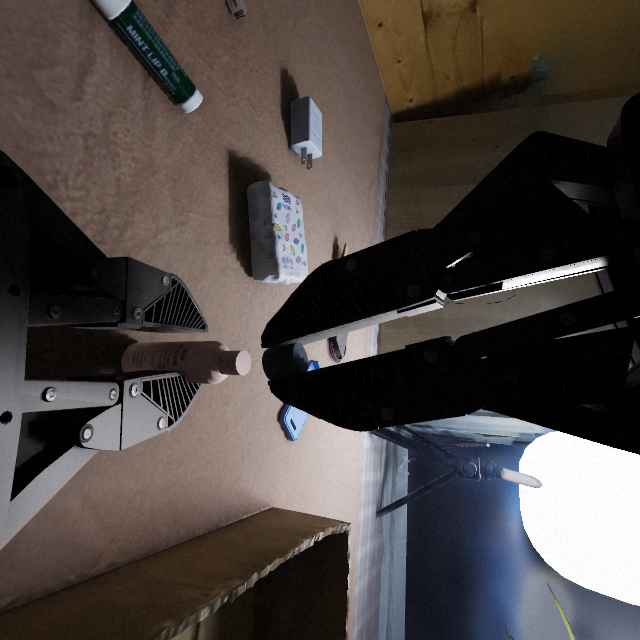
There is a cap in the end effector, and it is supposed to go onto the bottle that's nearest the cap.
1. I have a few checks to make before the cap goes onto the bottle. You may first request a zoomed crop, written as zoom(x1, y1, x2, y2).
zoom(210, 300, 340, 430)
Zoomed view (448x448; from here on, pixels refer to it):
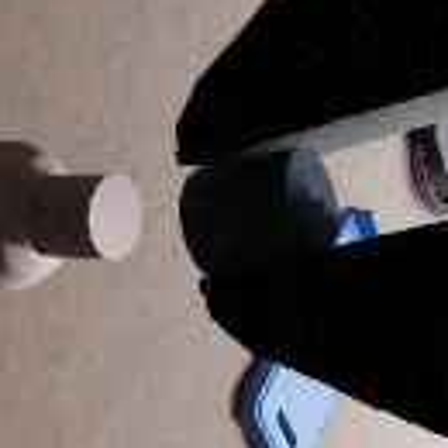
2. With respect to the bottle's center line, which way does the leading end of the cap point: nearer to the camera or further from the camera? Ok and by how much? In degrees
1° nearer
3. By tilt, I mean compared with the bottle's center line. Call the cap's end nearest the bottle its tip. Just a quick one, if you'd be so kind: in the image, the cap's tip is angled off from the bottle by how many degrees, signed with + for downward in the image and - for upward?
+13°
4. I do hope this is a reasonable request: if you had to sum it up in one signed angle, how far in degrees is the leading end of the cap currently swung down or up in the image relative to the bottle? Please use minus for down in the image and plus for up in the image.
-13°
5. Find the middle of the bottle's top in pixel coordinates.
(116, 216)
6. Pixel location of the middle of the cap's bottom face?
(210, 225)
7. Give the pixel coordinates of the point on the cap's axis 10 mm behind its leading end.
(277, 208)
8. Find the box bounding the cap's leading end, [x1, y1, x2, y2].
[175, 167, 242, 284]
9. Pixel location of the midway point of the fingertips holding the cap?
(246, 216)
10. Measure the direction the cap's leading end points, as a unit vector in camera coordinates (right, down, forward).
[-0.89, 0.26, 0.37]
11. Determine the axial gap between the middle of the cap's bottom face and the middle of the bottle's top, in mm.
16.2
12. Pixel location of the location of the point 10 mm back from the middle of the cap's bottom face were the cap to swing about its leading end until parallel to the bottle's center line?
(278, 226)
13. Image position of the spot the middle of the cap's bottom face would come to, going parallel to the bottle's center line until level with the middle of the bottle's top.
(107, 223)
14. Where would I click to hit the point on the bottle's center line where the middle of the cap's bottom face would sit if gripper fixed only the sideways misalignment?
(218, 218)
